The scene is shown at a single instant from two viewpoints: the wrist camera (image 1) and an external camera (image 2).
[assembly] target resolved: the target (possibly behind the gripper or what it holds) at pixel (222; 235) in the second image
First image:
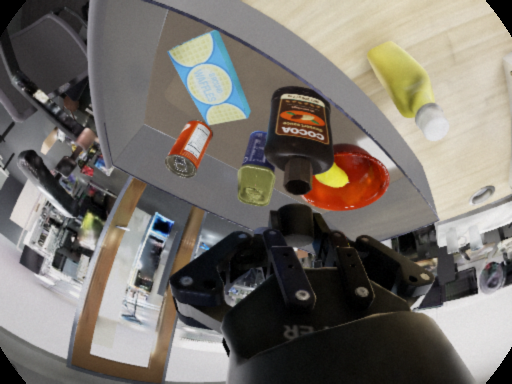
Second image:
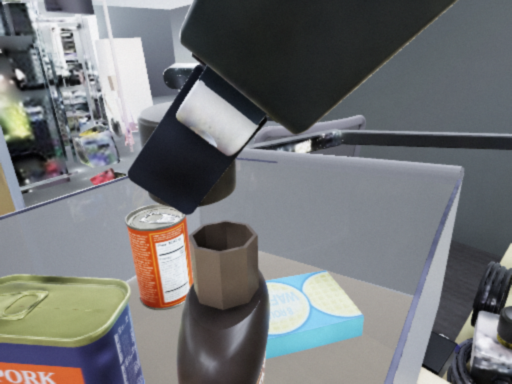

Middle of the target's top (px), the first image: [297, 187]
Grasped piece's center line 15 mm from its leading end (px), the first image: [294, 228]
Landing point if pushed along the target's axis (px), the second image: [197, 235]
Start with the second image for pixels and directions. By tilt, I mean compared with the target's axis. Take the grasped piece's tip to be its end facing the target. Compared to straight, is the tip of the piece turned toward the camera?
No
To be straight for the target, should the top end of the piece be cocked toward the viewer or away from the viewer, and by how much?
Away from the viewer, 6.6°
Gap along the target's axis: 19.3 mm
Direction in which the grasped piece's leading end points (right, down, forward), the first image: [0.06, -0.82, 0.57]
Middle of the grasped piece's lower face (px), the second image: [192, 186]
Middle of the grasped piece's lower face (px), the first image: [294, 212]
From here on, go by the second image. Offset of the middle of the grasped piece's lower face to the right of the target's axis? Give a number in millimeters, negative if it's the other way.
-9.1
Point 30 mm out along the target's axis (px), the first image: [295, 219]
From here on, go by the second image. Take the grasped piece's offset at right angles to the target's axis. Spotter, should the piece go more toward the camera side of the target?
Yes
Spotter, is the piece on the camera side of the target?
No
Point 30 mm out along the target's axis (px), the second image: [216, 155]
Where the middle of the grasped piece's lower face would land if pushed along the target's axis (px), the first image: [296, 193]
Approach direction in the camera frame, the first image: [0.17, -0.82, 0.54]
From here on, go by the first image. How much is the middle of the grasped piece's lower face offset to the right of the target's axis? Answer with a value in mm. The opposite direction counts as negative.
-1.1
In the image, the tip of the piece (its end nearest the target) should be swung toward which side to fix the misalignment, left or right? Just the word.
right
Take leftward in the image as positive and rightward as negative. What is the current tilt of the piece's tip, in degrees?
6.6°
